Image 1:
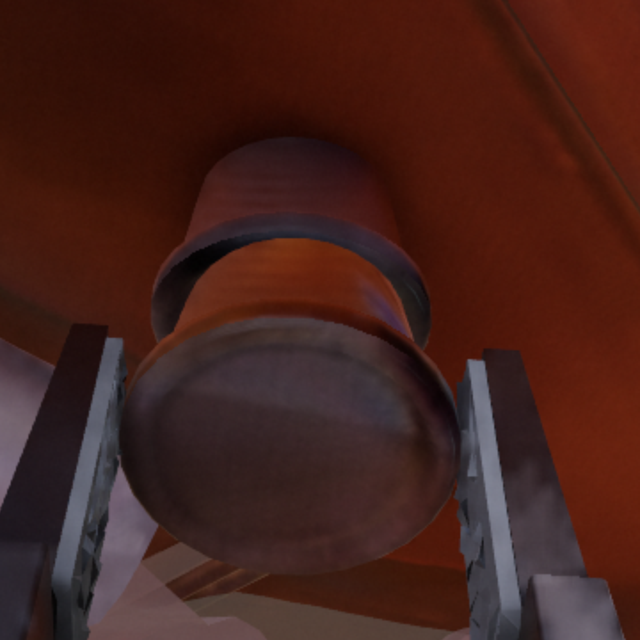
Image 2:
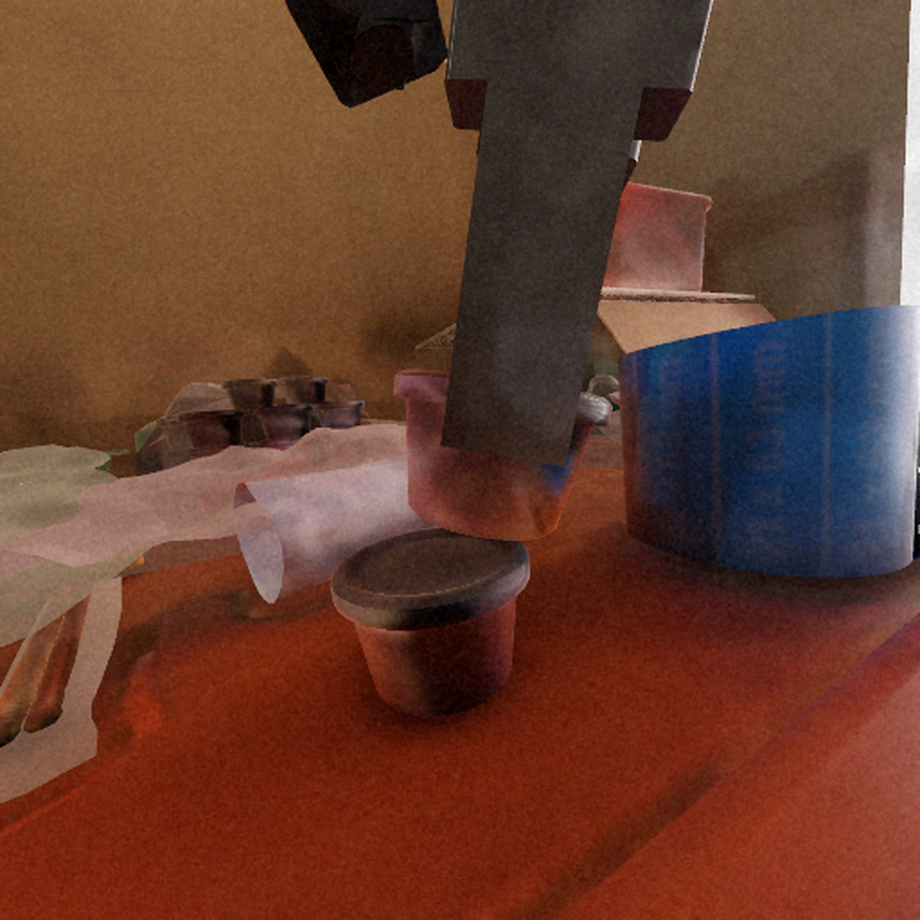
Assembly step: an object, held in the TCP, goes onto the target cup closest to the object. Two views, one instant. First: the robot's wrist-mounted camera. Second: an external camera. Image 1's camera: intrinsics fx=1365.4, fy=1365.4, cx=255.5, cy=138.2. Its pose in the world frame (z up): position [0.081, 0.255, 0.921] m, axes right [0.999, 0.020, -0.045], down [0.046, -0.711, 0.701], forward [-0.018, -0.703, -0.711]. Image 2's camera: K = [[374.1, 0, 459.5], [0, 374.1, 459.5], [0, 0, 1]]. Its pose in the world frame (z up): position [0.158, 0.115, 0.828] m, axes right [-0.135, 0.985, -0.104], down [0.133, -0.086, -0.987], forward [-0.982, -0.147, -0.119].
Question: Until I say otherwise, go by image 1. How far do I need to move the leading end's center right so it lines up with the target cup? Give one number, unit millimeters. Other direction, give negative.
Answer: -0.6
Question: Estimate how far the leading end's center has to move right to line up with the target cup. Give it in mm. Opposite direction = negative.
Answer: -0.6
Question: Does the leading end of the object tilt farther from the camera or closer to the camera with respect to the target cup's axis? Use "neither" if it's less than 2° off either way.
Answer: Farther
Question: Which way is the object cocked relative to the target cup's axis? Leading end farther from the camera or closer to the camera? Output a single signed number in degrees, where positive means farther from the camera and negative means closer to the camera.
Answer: +14
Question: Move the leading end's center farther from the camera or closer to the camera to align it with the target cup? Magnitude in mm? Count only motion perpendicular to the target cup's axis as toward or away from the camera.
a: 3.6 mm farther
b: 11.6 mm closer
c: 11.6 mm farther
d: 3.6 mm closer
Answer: c
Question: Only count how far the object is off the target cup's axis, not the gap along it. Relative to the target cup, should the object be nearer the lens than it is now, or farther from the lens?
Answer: Farther
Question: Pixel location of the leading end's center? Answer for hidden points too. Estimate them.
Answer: (294, 325)
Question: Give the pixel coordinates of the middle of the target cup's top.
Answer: (290, 329)
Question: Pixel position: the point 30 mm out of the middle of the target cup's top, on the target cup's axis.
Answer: (283, 514)
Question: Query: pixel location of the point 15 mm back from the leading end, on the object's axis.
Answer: (291, 399)
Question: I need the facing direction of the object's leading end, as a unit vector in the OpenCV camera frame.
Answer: [0.05, -0.50, 0.86]
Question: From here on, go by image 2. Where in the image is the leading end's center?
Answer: (481, 514)
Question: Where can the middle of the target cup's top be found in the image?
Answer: (430, 554)
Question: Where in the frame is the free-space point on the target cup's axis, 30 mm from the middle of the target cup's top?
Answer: (414, 413)
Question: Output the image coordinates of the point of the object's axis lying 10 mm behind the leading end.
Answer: (488, 466)
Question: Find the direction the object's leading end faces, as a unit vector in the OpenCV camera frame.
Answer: [-0.15, 0.98, 0.14]
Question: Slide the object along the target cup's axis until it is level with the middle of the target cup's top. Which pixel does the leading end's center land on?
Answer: (485, 552)
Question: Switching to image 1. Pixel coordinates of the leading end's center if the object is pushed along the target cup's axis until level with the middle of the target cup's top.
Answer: (295, 279)
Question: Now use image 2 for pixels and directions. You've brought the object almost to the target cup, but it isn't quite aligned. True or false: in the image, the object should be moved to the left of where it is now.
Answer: True
